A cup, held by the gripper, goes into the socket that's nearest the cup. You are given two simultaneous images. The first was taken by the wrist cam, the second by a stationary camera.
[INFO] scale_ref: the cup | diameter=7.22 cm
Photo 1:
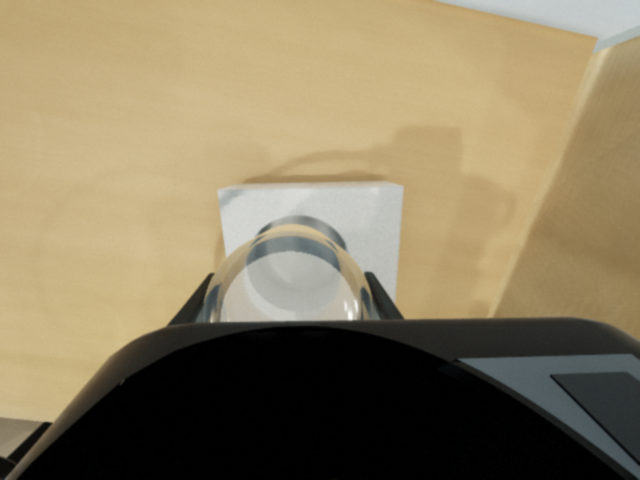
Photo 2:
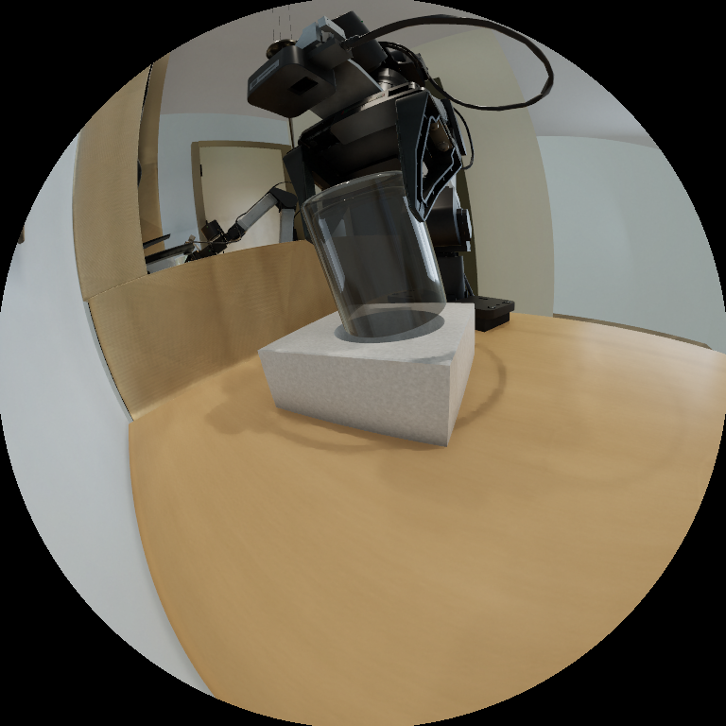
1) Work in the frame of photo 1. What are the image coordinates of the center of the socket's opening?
(298, 266)
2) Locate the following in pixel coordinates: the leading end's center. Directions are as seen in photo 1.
(292, 275)
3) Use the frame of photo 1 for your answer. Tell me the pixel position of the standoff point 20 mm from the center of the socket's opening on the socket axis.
(296, 277)
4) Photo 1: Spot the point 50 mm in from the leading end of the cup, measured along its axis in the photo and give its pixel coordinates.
(291, 294)
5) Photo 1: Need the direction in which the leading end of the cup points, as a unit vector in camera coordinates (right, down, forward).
[-0.09, -0.06, 0.99]
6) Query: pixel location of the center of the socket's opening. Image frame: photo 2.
(388, 323)
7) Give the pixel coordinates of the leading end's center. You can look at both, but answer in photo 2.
(394, 309)
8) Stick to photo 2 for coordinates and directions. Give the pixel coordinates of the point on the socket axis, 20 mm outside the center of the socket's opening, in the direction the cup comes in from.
(385, 294)
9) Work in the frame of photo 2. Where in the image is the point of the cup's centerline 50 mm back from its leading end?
(371, 238)
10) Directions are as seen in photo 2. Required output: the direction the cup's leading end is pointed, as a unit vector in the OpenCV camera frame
[0.32, 0.79, 0.53]
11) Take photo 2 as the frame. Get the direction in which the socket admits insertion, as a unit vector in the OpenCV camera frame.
[0.15, 0.91, 0.40]
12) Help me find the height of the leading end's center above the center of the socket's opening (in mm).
9 mm
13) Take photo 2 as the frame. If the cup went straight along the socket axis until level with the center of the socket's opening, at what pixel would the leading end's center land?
(395, 322)
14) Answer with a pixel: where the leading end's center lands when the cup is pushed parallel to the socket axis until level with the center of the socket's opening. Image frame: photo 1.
(293, 270)
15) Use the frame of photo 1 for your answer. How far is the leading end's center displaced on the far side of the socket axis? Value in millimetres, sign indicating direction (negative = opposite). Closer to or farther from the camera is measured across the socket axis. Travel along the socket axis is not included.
+4
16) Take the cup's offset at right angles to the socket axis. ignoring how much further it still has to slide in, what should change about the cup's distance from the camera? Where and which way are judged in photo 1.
make it closer
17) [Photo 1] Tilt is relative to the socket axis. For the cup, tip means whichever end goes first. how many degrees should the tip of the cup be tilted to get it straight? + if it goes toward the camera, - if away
+14°
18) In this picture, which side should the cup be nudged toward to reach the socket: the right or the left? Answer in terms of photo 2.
It should be nudged toward the left.
